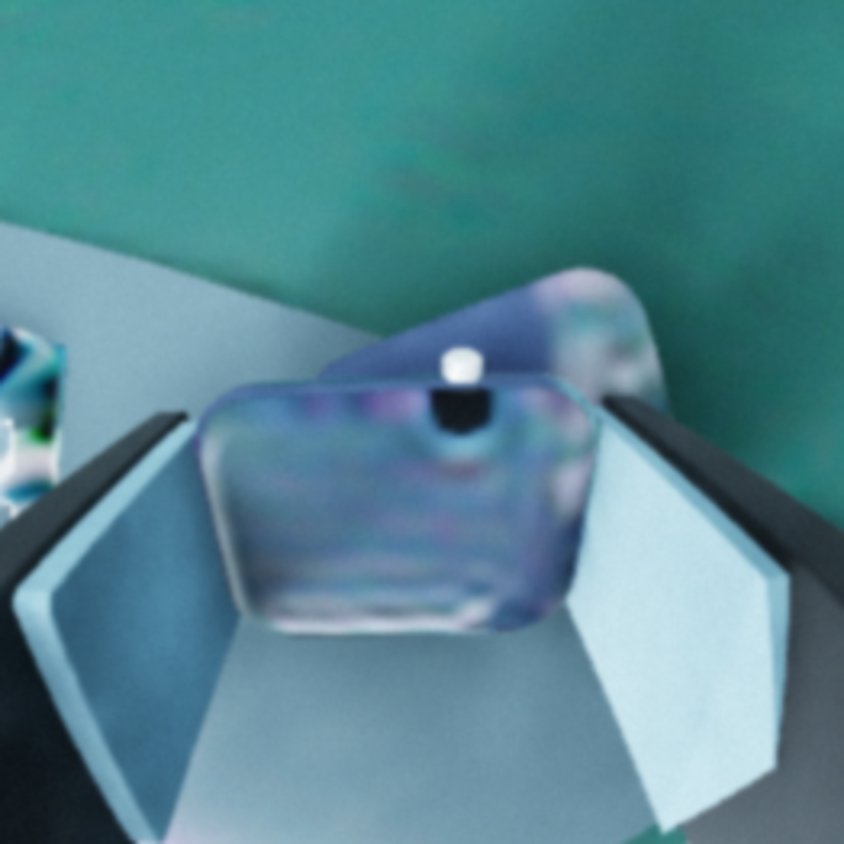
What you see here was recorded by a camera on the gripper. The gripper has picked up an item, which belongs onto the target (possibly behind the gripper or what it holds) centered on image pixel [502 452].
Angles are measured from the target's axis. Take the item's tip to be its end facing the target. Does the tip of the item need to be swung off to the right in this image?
Yes.
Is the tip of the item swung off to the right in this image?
No.
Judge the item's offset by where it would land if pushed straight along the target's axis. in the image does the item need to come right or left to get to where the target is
right
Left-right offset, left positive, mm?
12.1 mm
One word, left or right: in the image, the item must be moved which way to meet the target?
right
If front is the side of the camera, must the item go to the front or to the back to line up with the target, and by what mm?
To the front, 4.1 mm.
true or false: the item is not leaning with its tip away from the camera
true
